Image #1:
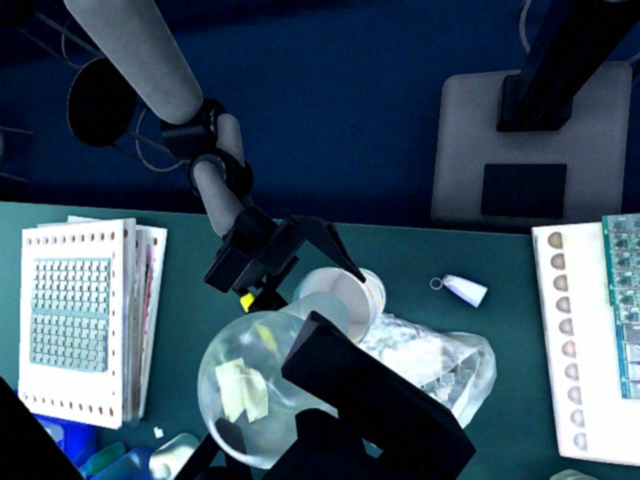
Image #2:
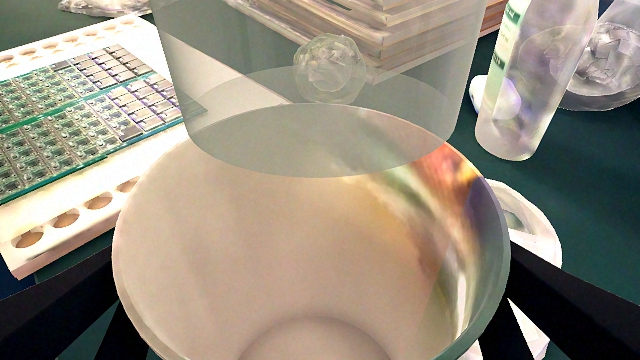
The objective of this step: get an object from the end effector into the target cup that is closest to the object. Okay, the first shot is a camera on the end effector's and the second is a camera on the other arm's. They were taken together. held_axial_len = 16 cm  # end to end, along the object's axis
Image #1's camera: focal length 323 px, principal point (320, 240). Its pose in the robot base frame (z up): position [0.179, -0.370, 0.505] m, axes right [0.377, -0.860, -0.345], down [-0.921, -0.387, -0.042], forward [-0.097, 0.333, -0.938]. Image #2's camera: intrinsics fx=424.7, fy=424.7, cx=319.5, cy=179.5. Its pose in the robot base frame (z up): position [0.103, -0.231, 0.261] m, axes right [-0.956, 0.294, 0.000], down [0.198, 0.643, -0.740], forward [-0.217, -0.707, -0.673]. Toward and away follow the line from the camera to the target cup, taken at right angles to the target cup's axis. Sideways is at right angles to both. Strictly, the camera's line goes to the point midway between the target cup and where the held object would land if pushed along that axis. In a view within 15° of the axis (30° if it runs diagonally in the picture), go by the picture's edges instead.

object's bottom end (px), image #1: (322, 318)
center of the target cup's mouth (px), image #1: (329, 310)
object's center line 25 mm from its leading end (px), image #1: (316, 326)
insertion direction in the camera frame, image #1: [0.34, 0.04, 0.94]
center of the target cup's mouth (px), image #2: (312, 204)
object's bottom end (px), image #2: (320, 106)
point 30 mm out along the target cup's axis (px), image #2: (310, 90)
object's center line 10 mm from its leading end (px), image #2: (319, 56)
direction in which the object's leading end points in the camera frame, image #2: [0.01, 0.84, 0.55]
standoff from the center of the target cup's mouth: 24.6 mm
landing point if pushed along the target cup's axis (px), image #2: (320, 195)
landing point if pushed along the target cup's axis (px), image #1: (330, 314)
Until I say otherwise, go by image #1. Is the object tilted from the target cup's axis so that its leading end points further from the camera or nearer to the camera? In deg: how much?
4 deg further
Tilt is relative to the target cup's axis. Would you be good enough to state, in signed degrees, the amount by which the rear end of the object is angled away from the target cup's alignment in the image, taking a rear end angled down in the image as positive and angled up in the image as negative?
+8°
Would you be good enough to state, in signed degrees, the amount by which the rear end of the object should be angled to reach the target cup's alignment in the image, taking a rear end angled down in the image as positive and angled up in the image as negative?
-8°
